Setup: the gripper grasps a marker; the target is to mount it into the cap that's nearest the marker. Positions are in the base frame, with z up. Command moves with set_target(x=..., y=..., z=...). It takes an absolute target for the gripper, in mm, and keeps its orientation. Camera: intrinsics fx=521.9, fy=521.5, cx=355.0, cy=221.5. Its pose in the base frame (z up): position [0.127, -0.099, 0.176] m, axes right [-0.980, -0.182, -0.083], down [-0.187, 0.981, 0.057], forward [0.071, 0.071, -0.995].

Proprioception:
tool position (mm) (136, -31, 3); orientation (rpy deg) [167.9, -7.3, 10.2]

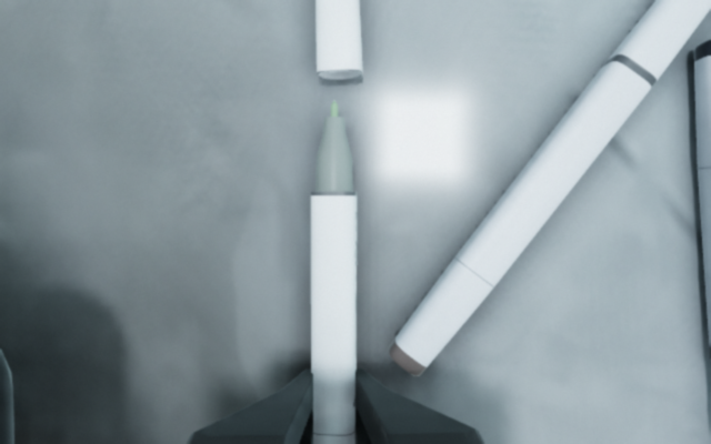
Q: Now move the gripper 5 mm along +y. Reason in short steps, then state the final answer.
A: Now at (136, -31, 3)
Move by (0, 5, 0)
x: 136 + 0 = 136
y: -31 + 5 = -26
z: 3 + 0 = 3
=> set_target(x=136, y=-26, z=3)
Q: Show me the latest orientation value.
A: [167.9, -7.3, 10.2]
